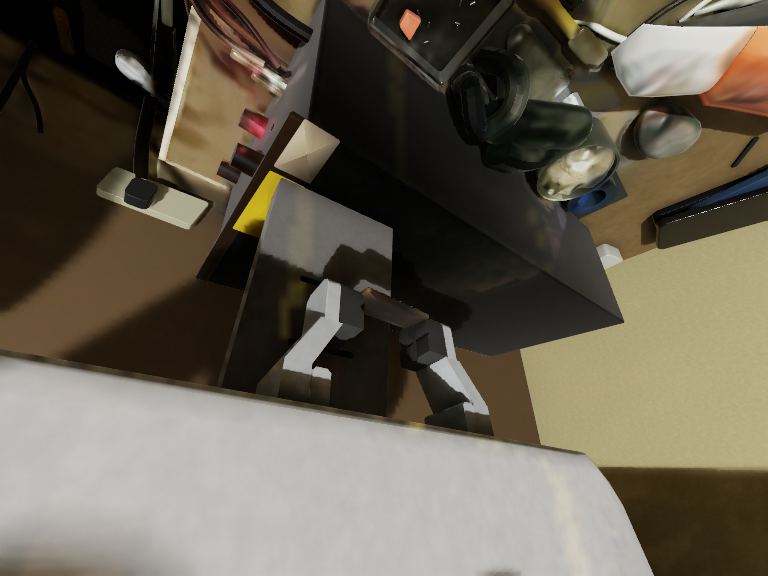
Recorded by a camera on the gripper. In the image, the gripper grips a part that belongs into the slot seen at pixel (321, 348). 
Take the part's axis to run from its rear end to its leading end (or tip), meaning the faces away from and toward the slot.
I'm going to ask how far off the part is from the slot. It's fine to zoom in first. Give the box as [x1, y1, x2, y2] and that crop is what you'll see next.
[250, 250, 440, 440]
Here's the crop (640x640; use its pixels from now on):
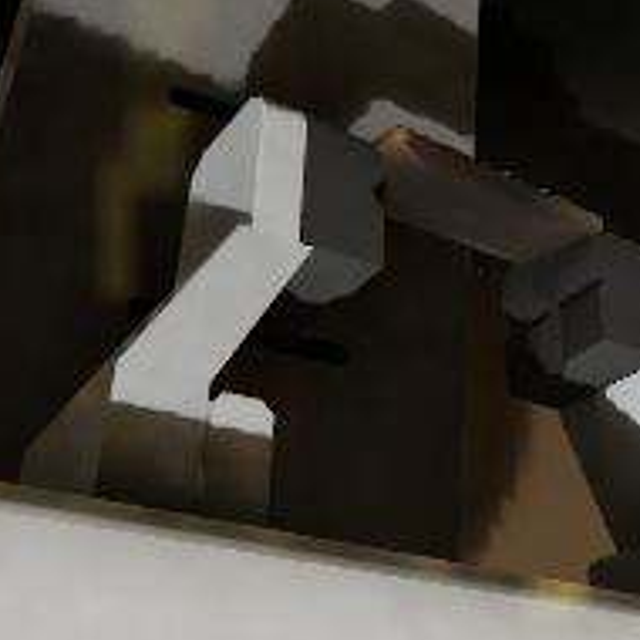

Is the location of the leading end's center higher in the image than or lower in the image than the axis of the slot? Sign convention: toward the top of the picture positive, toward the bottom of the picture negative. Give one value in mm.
+7.3

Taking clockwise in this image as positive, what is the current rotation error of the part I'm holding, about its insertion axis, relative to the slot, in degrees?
+2°

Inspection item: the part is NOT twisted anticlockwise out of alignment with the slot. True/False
True

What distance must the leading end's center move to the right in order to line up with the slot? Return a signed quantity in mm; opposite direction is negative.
-10.2

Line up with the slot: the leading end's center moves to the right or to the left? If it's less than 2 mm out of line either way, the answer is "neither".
Left

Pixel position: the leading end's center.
[424, 225]

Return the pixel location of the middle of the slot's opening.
[242, 332]

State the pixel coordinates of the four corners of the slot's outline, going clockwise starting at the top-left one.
[129, 295], [347, 345], [345, 367], [125, 318]

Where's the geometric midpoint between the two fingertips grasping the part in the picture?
[447, 197]

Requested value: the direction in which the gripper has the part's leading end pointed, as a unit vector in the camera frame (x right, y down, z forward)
[-0.60, 0.39, 0.69]

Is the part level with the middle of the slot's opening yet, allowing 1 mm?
No

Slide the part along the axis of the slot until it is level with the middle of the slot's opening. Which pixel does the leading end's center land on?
[313, 295]

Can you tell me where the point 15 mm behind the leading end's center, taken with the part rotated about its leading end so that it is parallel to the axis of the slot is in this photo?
[494, 181]

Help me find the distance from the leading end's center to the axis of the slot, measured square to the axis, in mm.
12.6 mm

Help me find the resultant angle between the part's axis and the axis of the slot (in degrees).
4 deg
